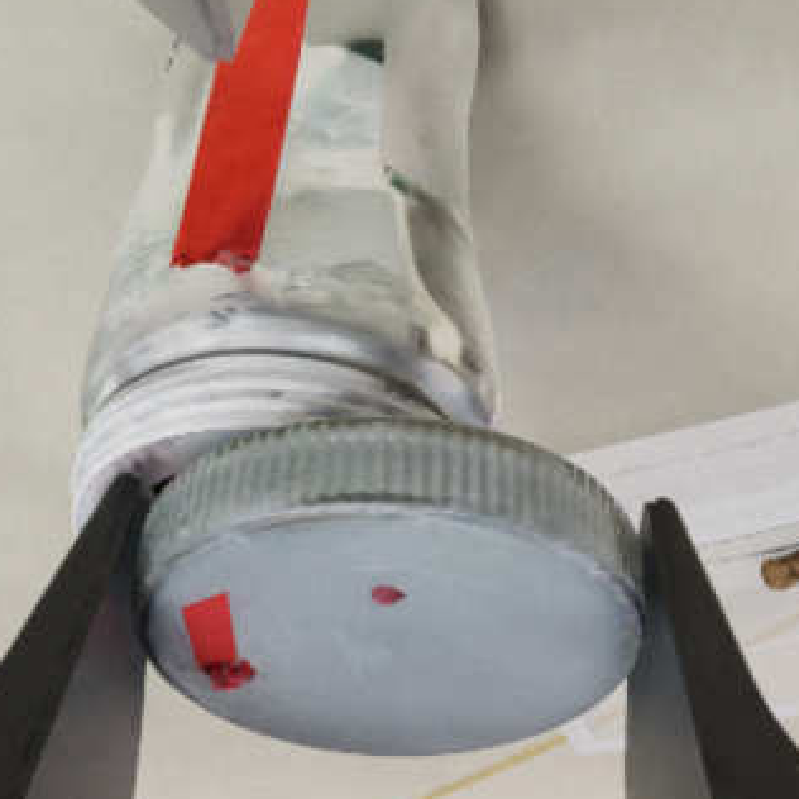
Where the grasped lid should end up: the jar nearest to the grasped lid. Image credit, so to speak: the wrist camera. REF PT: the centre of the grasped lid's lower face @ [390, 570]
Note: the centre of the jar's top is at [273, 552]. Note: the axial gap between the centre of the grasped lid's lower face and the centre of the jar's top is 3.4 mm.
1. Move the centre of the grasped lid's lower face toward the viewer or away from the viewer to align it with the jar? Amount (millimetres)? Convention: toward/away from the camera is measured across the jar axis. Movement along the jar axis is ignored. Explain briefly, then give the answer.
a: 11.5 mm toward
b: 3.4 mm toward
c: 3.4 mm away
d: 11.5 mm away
Leading end at [390, 570], jar at [273, 552]
Gap along the axis ≈ 3.4 mm
Pushed straight on, it lands at [391, 543]
Its miss has a component of 16.9 px toward the viewer
Scale that way ≈ 4.94 px/mm
Offset = 16.9 / 4.94 = 3.4 mm
Answer: c

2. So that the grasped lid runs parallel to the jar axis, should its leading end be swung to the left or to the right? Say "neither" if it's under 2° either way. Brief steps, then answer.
Leading end at [390, 570]
10 mm back along its center line: [387, 651]
If it were straight, that would be at [387, 652]
The difference has a component of 0.7 px to the left
At about 9.93 px/mm, that's 0.7 / 9.93 = 0.1 mm
Its rear end leans asin(0.1 / 10) = 1° that way, so its leading end points to the right
Answer: neither

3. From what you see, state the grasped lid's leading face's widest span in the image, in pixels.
497

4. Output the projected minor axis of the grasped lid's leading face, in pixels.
274

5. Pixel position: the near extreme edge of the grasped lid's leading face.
[412, 410]

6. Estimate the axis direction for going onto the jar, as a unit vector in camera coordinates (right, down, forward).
[0.03, -0.65, 0.76]

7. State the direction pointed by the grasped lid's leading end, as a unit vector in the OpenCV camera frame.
[0.03, -0.63, 0.77]
